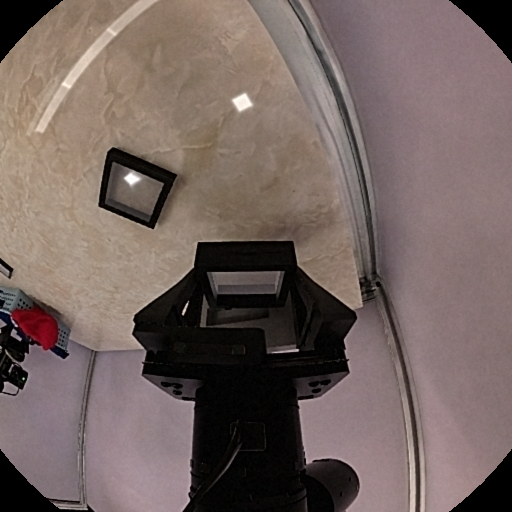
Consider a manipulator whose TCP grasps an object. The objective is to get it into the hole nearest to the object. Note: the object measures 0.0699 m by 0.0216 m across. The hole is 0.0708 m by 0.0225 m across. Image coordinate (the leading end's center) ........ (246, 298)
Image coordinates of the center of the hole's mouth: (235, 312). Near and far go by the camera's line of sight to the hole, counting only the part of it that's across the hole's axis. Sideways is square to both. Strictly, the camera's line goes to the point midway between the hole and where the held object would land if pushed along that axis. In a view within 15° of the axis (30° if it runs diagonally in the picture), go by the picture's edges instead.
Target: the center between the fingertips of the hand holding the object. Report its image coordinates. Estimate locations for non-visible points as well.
(246, 269)

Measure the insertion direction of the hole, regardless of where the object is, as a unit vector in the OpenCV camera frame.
[0.32, 0.60, 0.73]

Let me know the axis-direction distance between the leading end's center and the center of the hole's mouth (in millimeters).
21

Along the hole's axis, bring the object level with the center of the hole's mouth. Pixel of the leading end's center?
(253, 307)

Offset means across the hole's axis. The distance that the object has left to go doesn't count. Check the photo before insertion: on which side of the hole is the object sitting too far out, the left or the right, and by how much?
The right, 18 mm

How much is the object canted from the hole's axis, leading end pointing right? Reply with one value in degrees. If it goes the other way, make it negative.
-14

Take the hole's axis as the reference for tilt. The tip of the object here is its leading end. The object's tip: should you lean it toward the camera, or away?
toward

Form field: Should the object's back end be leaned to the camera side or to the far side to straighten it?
The back end should be leaned 14° to the far side.
